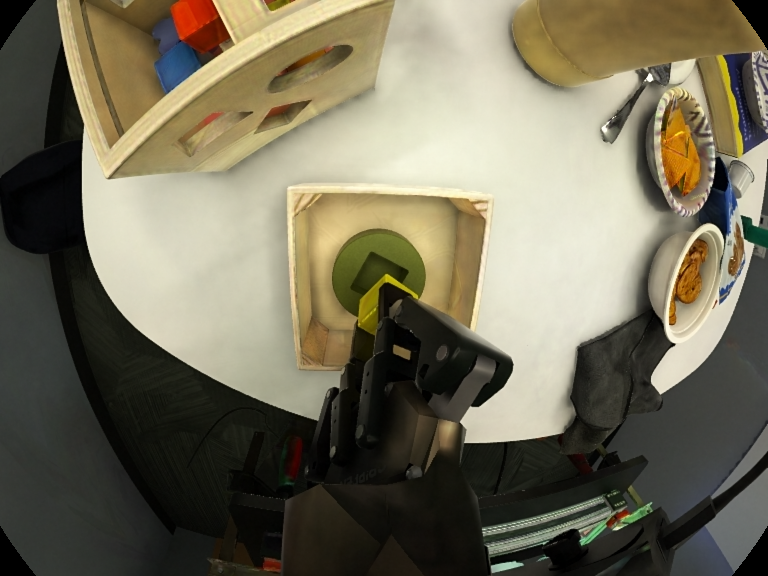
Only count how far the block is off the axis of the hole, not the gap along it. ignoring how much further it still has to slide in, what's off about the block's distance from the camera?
it's too far
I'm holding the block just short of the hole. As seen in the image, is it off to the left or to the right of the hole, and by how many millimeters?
To the right, 3.8 mm
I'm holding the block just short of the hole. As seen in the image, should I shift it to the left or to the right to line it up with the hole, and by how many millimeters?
To the left, 3.8 mm
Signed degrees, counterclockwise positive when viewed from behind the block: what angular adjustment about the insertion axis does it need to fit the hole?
+10
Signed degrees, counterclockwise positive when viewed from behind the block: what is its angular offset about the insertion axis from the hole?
-10
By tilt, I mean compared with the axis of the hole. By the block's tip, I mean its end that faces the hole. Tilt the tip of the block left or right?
Left
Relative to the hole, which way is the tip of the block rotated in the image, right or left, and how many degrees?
Right, 7 degrees
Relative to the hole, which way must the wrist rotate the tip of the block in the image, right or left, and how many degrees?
Left, 7 degrees
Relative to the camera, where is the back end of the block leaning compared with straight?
Away from the camera
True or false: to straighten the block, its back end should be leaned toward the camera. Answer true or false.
true
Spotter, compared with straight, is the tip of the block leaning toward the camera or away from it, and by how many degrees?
Toward the camera, 13°
